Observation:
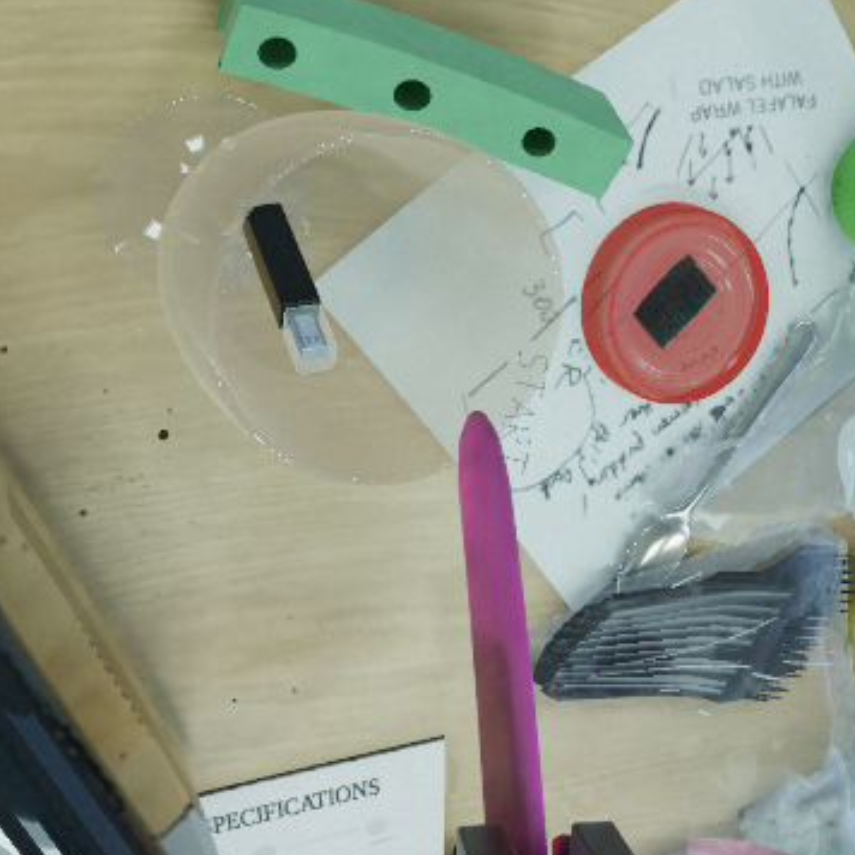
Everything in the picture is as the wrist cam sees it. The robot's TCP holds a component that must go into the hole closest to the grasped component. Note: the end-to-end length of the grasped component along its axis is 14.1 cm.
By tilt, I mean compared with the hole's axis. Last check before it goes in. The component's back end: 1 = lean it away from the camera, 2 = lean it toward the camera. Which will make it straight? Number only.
2

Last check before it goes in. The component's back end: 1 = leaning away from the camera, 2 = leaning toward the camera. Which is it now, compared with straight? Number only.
1

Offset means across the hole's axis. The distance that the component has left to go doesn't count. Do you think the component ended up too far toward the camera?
No

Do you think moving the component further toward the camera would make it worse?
No
